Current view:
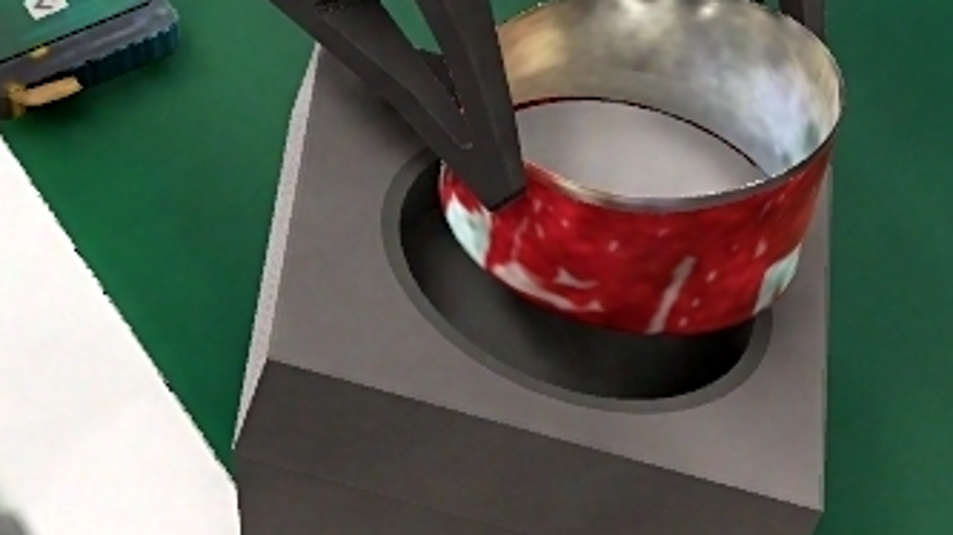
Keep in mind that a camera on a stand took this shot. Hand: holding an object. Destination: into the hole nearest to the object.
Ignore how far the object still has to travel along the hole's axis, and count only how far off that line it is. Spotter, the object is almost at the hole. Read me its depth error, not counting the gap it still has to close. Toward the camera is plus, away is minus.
-14.6 mm

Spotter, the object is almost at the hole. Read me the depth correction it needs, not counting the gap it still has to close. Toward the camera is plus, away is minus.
+14.6 mm

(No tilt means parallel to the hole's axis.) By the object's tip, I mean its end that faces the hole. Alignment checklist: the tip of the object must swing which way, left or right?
left

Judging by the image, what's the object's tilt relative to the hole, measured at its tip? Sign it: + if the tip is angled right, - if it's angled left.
6.4°

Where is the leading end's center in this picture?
(619,216)

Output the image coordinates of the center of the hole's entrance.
(578,266)

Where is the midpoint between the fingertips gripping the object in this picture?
(662,162)

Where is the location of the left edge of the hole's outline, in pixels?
(406,193)

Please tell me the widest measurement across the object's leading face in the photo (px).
368

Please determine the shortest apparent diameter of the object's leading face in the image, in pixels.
223

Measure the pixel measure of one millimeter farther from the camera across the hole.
2.8

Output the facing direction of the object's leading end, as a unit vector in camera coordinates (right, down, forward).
[-0.17, 0.72, 0.68]

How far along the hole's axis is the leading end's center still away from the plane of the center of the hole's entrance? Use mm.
6.6 mm

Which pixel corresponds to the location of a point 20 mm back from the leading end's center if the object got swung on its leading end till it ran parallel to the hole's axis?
(647,152)

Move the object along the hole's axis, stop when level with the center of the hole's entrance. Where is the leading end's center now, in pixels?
(610,236)

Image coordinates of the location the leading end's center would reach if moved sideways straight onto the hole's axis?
(587,245)
